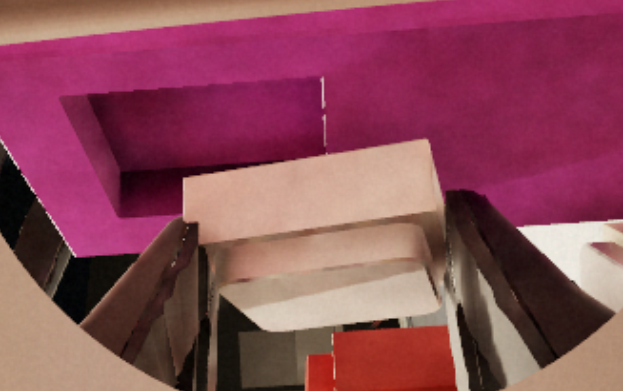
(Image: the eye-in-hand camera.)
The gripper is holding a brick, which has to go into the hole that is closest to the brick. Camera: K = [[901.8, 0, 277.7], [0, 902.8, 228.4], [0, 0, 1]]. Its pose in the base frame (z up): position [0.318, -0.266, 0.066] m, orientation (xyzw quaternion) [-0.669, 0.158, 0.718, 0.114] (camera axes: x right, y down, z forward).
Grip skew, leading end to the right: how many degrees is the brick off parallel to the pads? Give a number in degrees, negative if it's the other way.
-1
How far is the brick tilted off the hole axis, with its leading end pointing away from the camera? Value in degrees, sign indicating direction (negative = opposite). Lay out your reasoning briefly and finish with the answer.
If it were straight, the brick would be seen about 62° from end-on
It's seen about 68° from end-on
Its back end leans 68 - 62 = 6° further from the camera, so its leading end points nearer to the camera
Final answer: -6
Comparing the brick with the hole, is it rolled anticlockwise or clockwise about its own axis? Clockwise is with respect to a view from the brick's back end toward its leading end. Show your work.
Across its leading end, its midline runs from [220, 218] to [440, 185]
Matched to the hole, that would run from [215, 211] to [440, 194]
So it's rolled about 11° anticlockwise
Final answer: Anticlockwise
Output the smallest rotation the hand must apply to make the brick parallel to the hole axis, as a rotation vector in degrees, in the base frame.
[0, 0, 6]
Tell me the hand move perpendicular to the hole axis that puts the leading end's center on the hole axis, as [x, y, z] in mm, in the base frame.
[5.3, 0.4, 16.1]
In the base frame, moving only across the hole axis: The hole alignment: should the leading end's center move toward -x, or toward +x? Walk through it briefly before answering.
Move to the right ≈ -16.5 mm, along [-0.07, -0.01, -1.00]
Move further from the camera ≈ -4.1 mm, along [-0.99, -0.08, 0.07]
x: -16.5 × -0.07 + -4.1 × -0.99 = 5.2 mm
Final answer: +x
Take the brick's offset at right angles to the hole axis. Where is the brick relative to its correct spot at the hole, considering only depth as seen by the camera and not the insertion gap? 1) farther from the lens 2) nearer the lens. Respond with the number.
1
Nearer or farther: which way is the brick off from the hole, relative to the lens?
Farther
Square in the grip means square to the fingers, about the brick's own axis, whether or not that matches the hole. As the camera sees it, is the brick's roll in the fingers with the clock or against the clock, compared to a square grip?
against the clock
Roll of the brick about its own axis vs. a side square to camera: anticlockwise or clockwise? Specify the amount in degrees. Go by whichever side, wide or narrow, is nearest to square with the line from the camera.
10 deg anticlockwise
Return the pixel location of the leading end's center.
[327, 202]
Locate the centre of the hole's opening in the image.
[208, 156]
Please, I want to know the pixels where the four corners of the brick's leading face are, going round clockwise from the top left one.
[181, 177], [427, 137], [449, 224], [251, 252]
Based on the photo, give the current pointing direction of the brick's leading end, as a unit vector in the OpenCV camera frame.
[-0.05, -0.93, 0.35]
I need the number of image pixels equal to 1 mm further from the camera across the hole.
3.8
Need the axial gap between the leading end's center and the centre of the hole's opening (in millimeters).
5.9
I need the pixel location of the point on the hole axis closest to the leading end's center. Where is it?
[208, 193]
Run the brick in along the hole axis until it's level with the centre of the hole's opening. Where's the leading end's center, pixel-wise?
[324, 166]
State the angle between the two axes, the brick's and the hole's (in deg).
6
